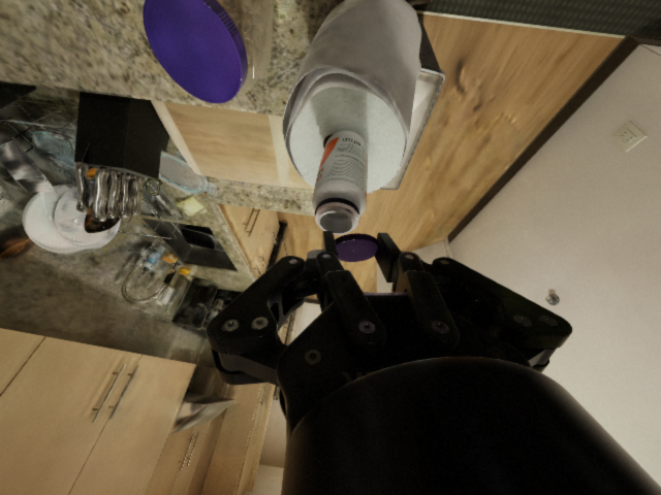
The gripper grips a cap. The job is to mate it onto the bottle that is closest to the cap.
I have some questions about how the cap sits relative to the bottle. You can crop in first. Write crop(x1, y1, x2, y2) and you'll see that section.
crop(300, 150, 440, 290)
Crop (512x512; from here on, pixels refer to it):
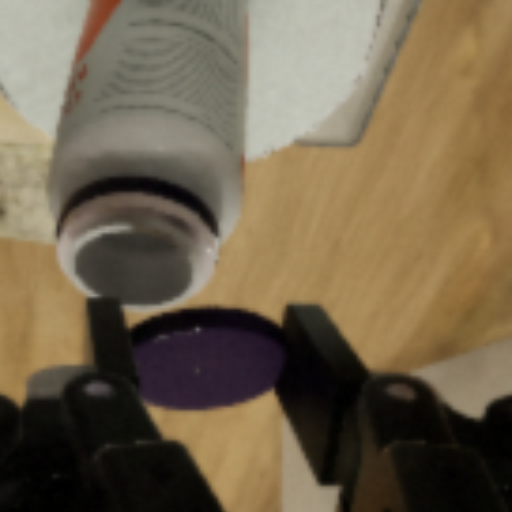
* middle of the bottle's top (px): (133, 271)
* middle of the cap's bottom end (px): (199, 353)
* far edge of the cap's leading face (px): (191, 392)
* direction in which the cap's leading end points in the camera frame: [-0.02, -0.88, 0.48]
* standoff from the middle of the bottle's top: 22.3 mm
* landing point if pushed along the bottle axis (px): (206, 272)
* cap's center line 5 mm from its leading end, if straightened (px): (198, 373)
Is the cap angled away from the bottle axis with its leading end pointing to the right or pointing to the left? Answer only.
left
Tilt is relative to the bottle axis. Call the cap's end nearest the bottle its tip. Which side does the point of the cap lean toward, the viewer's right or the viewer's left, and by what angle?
The viewer's left, 8°
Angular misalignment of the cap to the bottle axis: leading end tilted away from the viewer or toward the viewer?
toward
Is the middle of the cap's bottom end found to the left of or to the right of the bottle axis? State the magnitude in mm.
16.7 mm right
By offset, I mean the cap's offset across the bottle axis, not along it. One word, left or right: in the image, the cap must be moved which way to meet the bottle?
left
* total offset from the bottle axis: 16.9 mm
